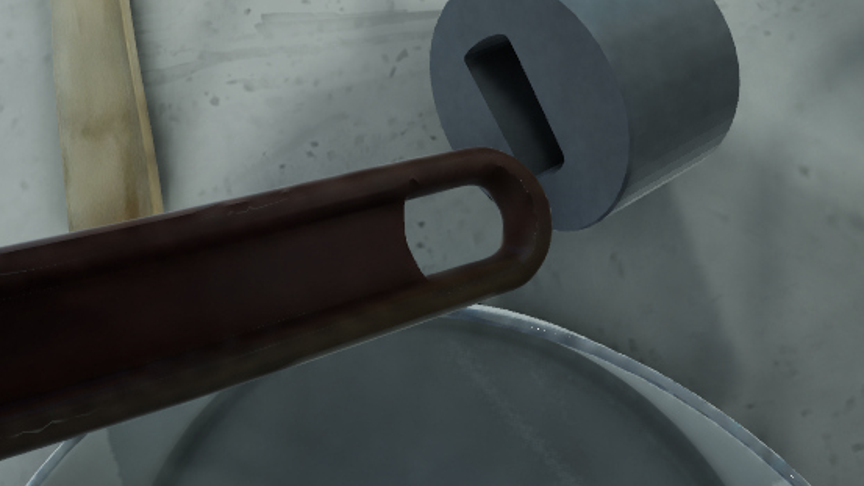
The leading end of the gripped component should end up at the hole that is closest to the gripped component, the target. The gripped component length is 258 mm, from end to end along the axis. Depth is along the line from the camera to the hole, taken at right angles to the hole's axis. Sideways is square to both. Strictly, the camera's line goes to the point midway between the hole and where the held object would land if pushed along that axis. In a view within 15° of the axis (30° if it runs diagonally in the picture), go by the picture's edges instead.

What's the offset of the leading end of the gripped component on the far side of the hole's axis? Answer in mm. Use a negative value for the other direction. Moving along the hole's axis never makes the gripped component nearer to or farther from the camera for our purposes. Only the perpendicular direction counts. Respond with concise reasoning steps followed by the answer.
Leading end at (538, 203), hole at (515, 106)
Gap along the axis ≈ 14.3 mm
Pushed straight in, it lands at (603, 169)
Its miss has a component of 48.1 px closer to the camera
Scale that way ≈ 4.23 px/mm
Offset = 48.1 / 4.23 = 11.4 mm
=> -11.4

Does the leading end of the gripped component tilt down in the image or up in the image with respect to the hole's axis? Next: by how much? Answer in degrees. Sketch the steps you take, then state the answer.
Leading end at (538, 203)
50 mm back along its center line: (205, 290)
If it were straight, that would be at (229, 368)
The difference has a component of 80.8 px up in the image
At about 8.99 px/mm, that's 80.8 / 8.99 = 9.0 mm
Its back end leans asin(9.0 / 50) = 10° that way, so its leading end points down in the image
=> down, 10 degrees

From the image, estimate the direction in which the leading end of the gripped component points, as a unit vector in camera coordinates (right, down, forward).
[0.89, -0.13, 0.44]

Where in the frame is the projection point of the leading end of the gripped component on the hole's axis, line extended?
(452, 133)
